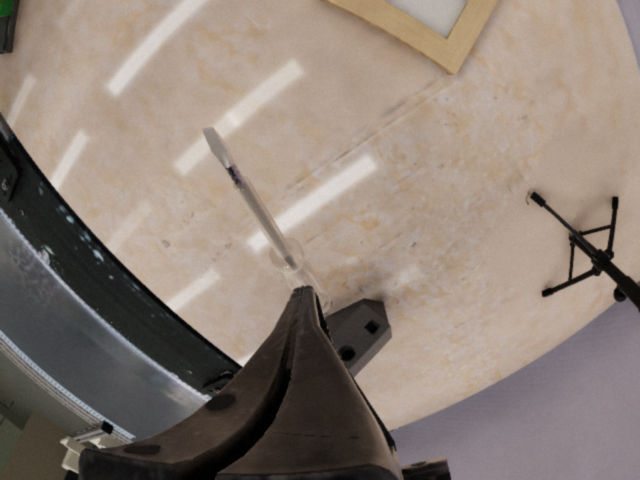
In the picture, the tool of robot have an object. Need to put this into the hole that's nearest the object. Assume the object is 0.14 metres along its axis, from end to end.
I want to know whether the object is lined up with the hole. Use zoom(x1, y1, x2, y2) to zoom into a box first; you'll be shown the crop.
zoom(250, 250, 390, 390)
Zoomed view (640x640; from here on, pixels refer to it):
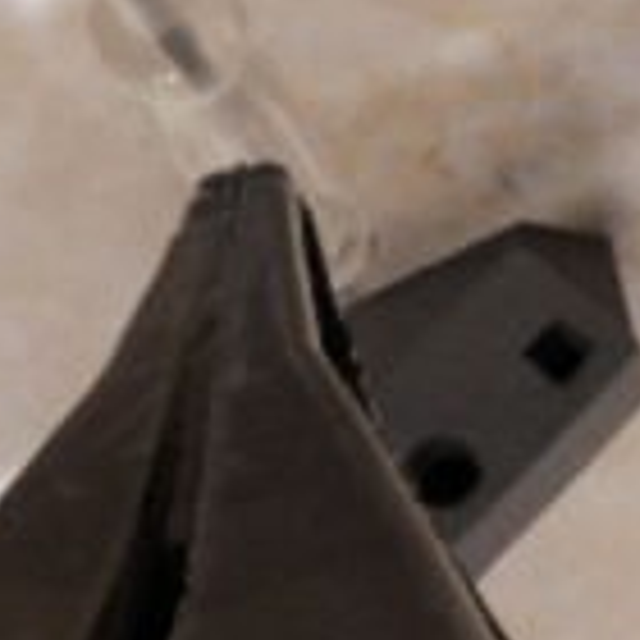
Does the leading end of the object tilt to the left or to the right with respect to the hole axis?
Left
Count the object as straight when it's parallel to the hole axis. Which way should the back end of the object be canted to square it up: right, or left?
It should be canted left.
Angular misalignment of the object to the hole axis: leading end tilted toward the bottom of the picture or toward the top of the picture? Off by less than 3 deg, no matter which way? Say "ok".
Up
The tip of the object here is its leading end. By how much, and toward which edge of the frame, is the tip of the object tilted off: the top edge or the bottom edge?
5.2° toward the top edge
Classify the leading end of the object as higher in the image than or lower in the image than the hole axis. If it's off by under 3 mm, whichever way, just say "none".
none
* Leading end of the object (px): (323, 257)
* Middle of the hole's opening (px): (442, 471)
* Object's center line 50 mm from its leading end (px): (229, 116)
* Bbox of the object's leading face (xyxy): [277, 213, 370, 303]
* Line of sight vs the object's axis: 20.0 deg
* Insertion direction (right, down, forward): [0.24, 0.55, 0.80]
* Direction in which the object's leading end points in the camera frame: [0.19, 0.47, 0.86]
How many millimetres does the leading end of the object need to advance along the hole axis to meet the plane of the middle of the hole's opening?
Unclear from this far: about 96 to 127 mm. A closer look would help.
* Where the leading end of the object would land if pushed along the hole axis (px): (460, 469)
